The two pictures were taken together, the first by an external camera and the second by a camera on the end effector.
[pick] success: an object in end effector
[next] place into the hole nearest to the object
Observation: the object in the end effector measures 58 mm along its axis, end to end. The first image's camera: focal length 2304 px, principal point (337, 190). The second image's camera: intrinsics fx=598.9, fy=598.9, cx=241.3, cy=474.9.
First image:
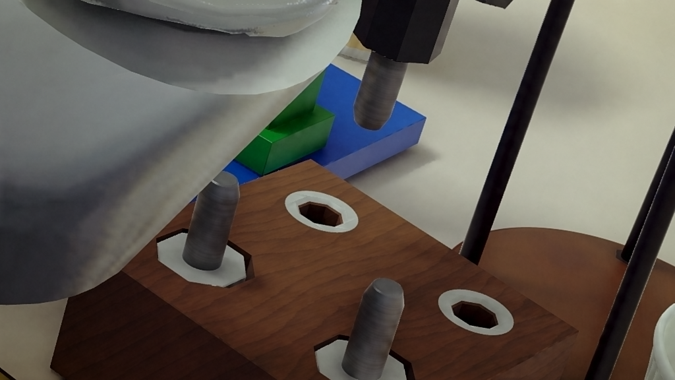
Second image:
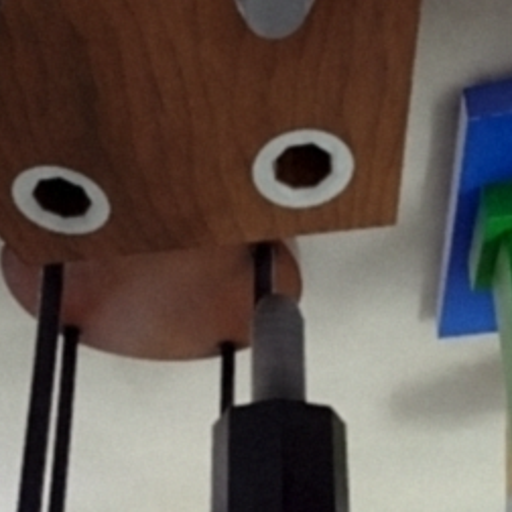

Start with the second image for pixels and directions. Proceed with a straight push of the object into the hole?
Not yet. Move the object 5 mm right. Then slide it straight in.
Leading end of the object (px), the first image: (367, 123)
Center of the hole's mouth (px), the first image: (321, 211)
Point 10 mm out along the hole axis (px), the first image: (332, 179)
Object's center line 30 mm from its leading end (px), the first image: (402, 21)
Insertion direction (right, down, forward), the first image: [-0.27, 0.84, 0.46]
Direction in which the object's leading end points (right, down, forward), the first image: [-0.28, 0.84, 0.46]
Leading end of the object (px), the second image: (277, 303)
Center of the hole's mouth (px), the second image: (302, 171)
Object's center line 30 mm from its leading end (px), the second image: (279, 455)
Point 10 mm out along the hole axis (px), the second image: (303, 213)
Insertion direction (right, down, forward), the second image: [0.00, -0.96, 0.28]
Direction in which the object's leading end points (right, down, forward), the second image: [0.01, -0.96, 0.27]
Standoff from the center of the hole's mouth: 30 mm
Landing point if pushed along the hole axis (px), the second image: (275, 171)
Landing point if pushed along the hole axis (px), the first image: (335, 222)
